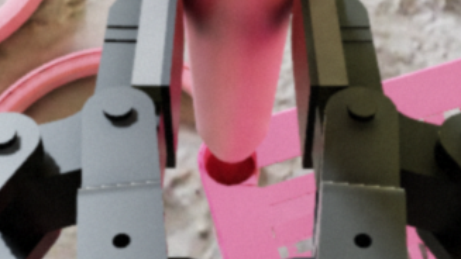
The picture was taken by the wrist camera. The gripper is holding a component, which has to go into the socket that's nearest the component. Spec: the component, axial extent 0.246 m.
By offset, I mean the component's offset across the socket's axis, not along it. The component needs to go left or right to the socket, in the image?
Left

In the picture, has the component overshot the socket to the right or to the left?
It has overshot to the right.

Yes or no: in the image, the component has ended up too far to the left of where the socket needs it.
No

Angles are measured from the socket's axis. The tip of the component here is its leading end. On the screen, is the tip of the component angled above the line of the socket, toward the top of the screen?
No

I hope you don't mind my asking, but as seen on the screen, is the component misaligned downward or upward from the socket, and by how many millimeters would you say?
Upward, 1.5 mm

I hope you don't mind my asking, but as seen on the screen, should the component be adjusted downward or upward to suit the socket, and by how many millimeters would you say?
Downward, 1.5 mm
